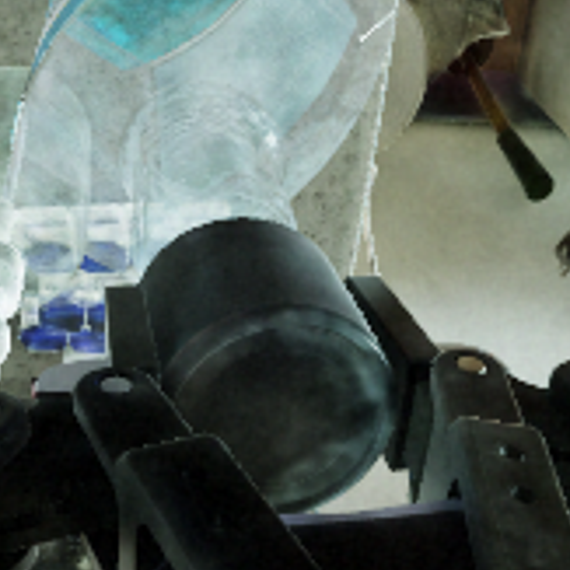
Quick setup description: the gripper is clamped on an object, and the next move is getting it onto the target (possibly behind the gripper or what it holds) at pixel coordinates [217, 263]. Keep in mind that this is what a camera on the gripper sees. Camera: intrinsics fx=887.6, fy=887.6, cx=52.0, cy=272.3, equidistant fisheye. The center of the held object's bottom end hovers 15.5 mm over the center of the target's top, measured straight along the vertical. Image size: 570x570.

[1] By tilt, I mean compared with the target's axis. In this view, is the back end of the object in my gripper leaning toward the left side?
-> No
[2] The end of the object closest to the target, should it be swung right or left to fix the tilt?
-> It should be swung right.
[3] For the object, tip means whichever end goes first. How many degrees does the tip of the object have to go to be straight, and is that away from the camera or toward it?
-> 15°, toward the camera
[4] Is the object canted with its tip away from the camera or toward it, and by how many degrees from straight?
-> Tip away from the camera, 15°
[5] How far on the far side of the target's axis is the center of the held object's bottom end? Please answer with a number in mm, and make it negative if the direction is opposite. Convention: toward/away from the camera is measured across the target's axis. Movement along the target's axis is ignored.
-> 1.7
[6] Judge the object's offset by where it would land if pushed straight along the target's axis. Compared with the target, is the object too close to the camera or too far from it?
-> Too far
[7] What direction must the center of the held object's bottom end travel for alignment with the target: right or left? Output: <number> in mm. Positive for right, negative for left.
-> -2.6
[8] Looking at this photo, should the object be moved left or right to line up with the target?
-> It should be moved left.
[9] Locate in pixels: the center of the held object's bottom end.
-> [237, 314]
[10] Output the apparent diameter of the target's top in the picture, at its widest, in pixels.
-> 162
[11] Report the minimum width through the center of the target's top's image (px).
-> 128
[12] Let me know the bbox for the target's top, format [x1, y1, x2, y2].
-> [136, 195, 297, 324]
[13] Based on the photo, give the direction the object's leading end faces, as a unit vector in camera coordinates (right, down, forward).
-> [0.02, -0.37, 0.93]
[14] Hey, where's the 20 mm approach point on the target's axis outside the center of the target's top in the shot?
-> [225, 325]
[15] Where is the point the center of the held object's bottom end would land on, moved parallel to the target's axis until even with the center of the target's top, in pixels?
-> [230, 267]
